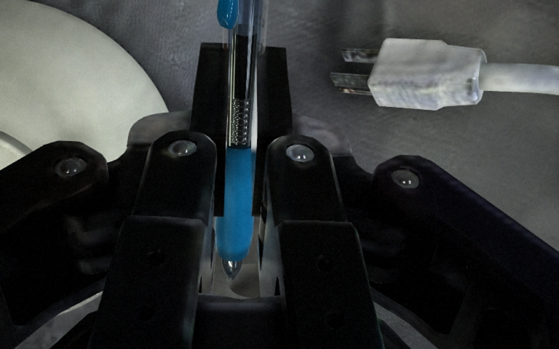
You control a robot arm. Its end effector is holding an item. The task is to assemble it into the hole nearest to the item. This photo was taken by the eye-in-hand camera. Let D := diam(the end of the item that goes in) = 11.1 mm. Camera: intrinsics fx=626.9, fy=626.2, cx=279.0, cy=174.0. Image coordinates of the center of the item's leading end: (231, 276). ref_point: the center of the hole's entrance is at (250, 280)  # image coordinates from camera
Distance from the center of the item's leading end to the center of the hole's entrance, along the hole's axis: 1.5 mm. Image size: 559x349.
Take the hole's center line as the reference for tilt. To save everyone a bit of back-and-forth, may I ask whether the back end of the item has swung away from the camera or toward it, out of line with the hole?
Toward
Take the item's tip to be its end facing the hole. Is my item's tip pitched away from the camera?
Yes.
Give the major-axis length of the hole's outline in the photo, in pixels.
48 px
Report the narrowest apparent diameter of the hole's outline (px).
34 px
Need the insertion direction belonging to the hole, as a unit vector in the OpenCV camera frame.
[-0.06, 0.82, 0.57]
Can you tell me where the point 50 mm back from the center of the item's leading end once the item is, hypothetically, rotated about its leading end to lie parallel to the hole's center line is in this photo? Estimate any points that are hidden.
(235, 139)
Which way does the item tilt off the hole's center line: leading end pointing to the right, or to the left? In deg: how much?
Left, 1°
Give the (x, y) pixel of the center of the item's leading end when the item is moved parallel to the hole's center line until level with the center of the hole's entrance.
(231, 280)
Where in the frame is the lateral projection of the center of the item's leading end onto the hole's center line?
(250, 276)
